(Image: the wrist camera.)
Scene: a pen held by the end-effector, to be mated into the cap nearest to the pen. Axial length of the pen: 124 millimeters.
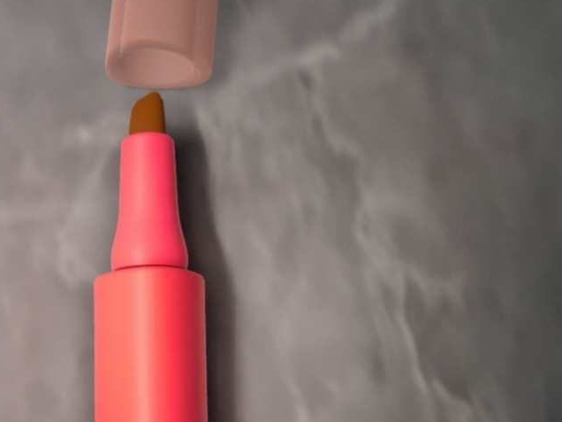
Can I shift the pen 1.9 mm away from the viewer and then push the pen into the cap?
No. Swing the pen's rear end 6° to the left, pivoting on its leading end. Then make that move, and push it straight in.
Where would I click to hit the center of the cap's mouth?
[155, 67]
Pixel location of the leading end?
[150, 91]
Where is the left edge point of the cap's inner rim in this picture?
[118, 64]
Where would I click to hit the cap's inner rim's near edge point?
[157, 49]
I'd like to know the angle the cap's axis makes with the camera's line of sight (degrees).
65°
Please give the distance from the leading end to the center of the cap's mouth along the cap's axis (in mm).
4.3 mm
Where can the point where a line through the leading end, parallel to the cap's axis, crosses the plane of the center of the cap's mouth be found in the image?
[152, 61]
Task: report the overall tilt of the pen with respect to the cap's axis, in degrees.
6°
